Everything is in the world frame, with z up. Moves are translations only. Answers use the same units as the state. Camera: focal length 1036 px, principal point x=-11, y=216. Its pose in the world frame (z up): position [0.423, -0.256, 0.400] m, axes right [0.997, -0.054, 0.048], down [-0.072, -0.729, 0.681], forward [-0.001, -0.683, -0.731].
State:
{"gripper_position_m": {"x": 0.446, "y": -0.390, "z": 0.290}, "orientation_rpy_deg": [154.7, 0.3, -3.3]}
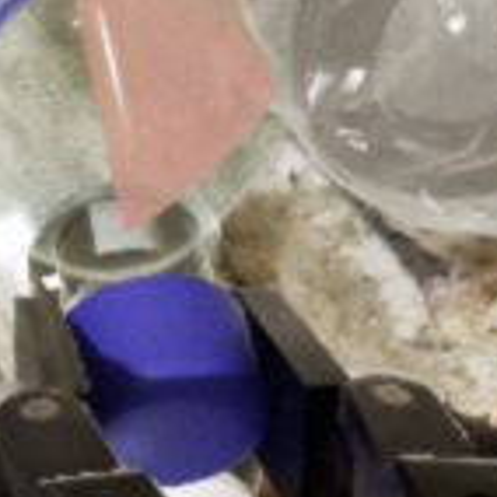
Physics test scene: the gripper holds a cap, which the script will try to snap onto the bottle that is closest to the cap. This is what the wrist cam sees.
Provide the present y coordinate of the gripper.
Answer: -0.390 m
